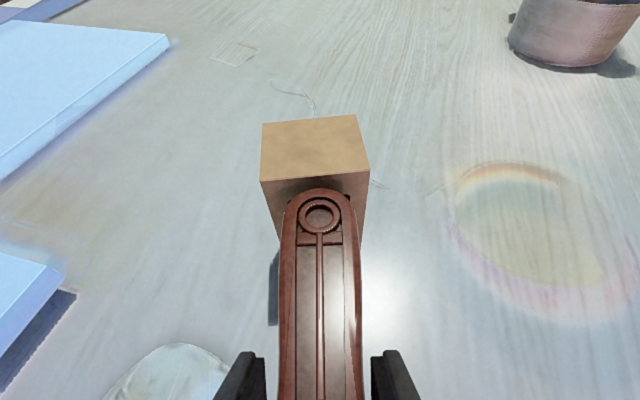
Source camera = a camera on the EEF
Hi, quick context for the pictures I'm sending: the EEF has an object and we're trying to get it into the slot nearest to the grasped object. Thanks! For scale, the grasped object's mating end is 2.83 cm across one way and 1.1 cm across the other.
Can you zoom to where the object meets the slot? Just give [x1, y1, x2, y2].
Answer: [130, 70, 460, 400]
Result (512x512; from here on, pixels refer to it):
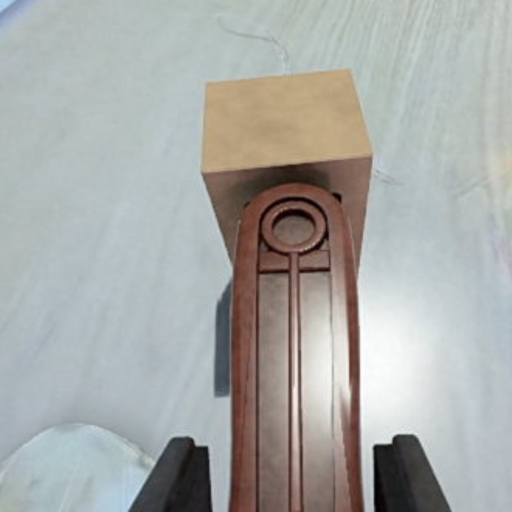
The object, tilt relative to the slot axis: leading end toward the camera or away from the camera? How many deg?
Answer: away, 1.1°
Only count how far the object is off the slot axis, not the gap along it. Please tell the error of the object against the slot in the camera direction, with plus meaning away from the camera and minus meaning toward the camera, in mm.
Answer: -13.5 mm
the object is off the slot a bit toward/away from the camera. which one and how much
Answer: toward, 13.5 mm
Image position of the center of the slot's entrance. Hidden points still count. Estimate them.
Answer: x=293, y=209
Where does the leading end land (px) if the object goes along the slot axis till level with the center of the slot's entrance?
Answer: x=292, y=179
